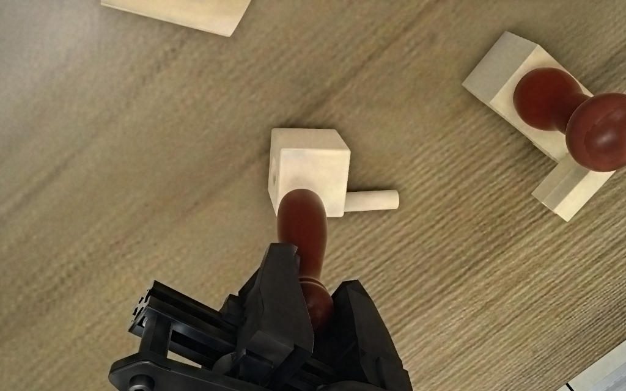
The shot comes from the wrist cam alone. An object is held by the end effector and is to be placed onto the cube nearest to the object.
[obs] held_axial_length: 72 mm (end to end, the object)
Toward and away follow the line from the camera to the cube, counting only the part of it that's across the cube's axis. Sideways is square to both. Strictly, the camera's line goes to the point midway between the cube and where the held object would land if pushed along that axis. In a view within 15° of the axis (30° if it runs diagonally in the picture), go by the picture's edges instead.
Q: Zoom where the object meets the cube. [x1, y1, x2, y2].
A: [180, 120, 380, 320]
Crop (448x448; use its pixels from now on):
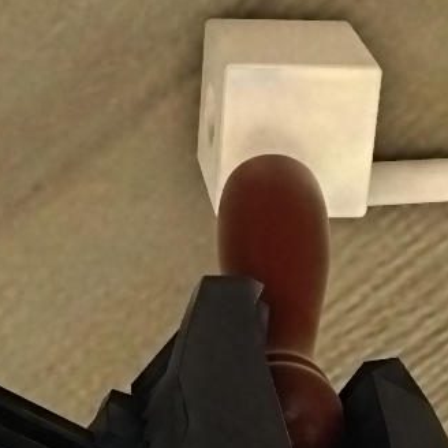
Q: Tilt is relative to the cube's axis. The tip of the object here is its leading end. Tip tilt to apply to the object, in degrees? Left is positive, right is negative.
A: +10°
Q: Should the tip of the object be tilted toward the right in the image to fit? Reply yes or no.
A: no
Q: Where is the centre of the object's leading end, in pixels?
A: (271, 195)
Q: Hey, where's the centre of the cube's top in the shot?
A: (299, 146)
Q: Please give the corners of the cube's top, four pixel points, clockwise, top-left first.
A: (225, 68), (384, 70), (367, 219), (215, 221)
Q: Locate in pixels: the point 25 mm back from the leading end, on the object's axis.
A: (274, 273)
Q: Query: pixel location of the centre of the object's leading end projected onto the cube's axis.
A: (311, 172)
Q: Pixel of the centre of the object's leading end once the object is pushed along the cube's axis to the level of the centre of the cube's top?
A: (261, 168)
